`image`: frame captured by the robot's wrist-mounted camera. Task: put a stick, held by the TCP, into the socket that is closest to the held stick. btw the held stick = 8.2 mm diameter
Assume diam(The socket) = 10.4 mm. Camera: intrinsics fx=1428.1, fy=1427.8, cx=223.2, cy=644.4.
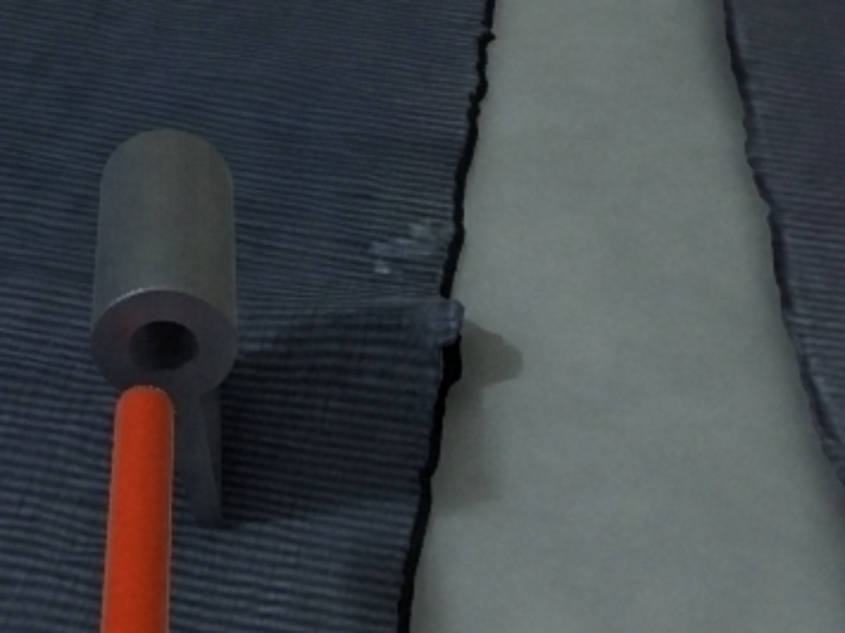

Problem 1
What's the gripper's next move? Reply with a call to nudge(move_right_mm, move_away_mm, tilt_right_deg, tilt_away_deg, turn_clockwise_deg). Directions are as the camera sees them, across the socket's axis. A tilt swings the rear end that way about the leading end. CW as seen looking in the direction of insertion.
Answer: nudge(2.4, -1.0, 1, 3, 0)
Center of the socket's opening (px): (163, 348)
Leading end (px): (145, 408)
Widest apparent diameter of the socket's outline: 71 px
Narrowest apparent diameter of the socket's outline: 55 px
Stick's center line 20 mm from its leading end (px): (140, 505)
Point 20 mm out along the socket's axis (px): (161, 444)
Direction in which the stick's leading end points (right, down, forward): [-0.01, -0.75, 0.66]
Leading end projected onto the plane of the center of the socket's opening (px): (146, 353)
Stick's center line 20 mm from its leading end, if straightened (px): (141, 511)
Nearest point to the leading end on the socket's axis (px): (162, 403)
